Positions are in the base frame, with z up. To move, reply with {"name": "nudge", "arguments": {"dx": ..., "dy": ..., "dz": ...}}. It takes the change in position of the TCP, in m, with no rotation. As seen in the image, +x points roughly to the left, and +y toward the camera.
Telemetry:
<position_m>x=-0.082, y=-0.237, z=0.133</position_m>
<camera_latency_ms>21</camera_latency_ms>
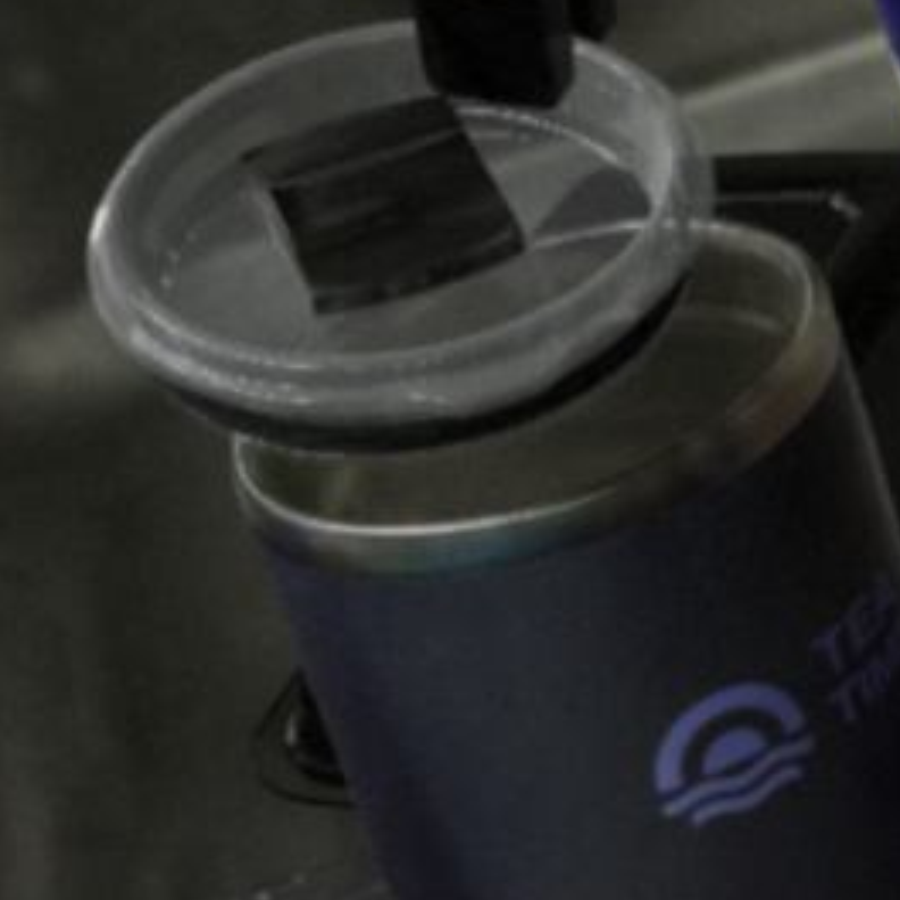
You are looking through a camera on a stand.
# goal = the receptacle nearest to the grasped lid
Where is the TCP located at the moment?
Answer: x=-0.082, y=-0.237, z=0.133
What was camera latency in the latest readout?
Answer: 21 ms
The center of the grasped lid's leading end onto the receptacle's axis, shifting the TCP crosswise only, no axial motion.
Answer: {"name": "nudge", "arguments": {"dx": -0.011, "dy": -0.004, "dz": 0.000}}
